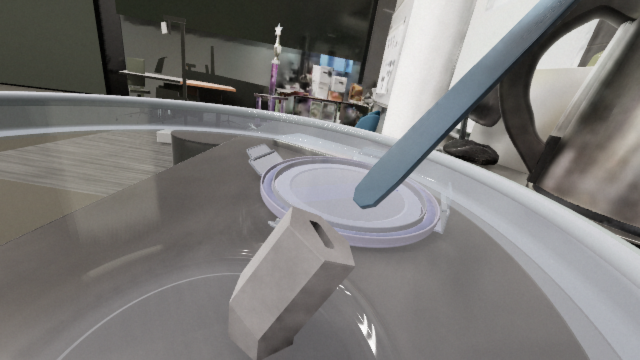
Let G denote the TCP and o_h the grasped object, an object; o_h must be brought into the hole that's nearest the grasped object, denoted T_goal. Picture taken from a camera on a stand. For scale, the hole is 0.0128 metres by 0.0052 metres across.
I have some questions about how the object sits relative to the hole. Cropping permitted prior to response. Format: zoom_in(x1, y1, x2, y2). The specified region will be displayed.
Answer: zoom_in(280, 110, 460, 290)
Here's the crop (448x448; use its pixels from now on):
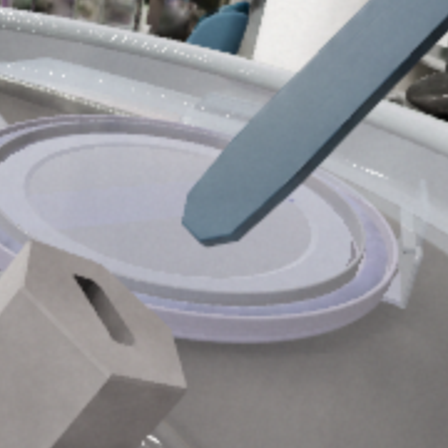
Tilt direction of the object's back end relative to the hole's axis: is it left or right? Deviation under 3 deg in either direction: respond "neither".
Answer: Right
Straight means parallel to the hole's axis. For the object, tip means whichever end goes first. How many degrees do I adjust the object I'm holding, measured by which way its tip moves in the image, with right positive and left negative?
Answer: 5°
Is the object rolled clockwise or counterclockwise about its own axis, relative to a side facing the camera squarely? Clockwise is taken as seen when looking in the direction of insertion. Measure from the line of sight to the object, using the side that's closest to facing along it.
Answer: Clockwise
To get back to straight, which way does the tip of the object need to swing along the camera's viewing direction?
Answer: Away from the camera
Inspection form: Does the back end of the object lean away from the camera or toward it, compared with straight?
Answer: The back end leans 8° away from the camera.
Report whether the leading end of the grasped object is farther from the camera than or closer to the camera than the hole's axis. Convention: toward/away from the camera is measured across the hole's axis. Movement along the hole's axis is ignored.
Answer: Farther
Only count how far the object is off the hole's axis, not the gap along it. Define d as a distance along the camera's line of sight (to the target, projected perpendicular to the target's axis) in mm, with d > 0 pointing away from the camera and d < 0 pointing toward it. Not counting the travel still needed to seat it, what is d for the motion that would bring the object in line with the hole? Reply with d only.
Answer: -2.6
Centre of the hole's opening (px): (105,309)
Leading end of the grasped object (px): (193,236)
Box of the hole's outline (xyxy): [73, 274, 136, 347]
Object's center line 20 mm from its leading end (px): (306,121)
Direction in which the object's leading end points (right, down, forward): [-0.69, 0.72, 0.09]
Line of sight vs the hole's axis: 68 deg
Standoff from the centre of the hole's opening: 14.2 mm
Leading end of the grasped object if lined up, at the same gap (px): (173,225)
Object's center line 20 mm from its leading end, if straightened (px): (296,110)
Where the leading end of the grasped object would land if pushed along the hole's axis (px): (126,317)
